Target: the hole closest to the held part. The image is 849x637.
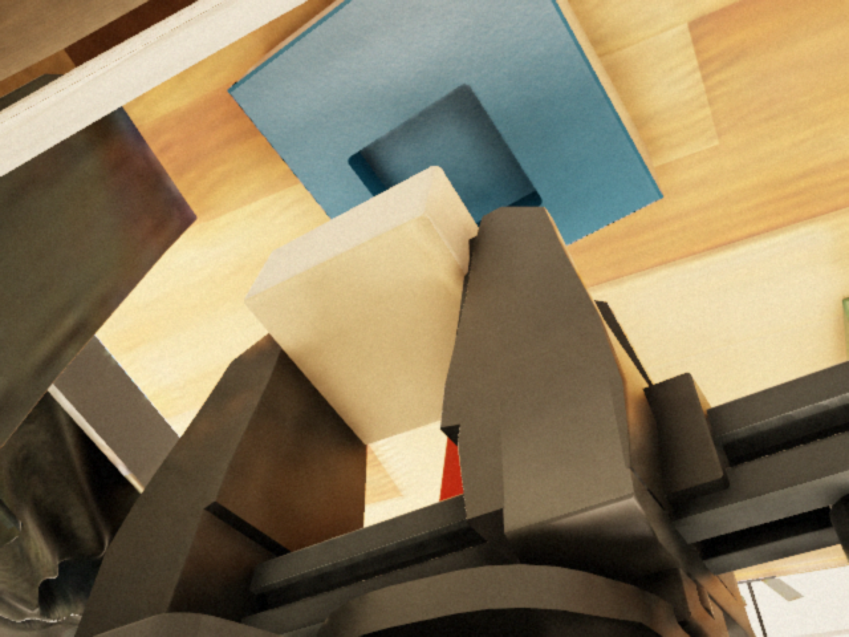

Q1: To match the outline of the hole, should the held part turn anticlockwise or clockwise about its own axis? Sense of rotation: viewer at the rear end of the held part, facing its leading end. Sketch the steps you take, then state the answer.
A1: Across its leading end, its midline runs from (348, 208) to (455, 357)
Matched to the hole, that would run from (344, 210) to (459, 356)
So it's rolled about 3° clockwise
Answer: Anticlockwise
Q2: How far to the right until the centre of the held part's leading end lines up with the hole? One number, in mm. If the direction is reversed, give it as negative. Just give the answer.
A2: 2.1
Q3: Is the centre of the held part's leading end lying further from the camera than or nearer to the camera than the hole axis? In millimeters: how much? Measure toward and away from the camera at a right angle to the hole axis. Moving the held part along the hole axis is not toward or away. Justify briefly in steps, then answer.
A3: Leading end at (405, 287), hole at (445, 181)
Gap along the axis ≈ 56.5 mm
Pushed straight in, it lands at (444, 144)
Its miss has a component of 35.8 px nearer to the camera
Scale that way ≈ 4.37 px/mm
Offset = 35.8 / 4.37 = 8.2 mm
Answer: Nearer, 8.2 mm
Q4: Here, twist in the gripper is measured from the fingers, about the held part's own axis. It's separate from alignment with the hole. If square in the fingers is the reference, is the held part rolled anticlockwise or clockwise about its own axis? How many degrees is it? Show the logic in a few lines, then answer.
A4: Across its leading end, its midline runs from (348, 208) to (455, 357)
Square in the fingers, that would run from (347, 209) to (457, 357)
So it's rolled about 1° clockwise
Answer: Clockwise, 1°
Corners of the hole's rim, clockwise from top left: (345, 159), (466, 81), (544, 203), (426, 266)
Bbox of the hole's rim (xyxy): [345, 81, 544, 266]
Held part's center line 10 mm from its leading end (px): (395, 327)
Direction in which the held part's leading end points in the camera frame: [0.12, -0.57, 0.81]
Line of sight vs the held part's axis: 34°
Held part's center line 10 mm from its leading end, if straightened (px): (395, 326)
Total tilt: 0°
